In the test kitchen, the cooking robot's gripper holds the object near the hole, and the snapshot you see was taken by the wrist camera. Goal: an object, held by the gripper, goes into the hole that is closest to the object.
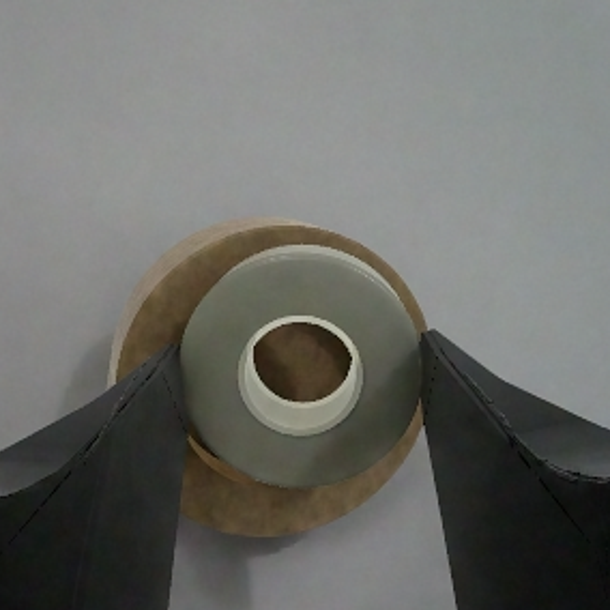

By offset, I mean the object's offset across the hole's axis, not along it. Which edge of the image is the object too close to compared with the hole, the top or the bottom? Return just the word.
top
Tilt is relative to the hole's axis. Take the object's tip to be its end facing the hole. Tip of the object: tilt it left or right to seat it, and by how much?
Left by 18°
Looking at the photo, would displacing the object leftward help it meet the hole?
Yes
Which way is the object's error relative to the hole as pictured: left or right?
Right
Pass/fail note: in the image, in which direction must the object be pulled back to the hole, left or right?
Left
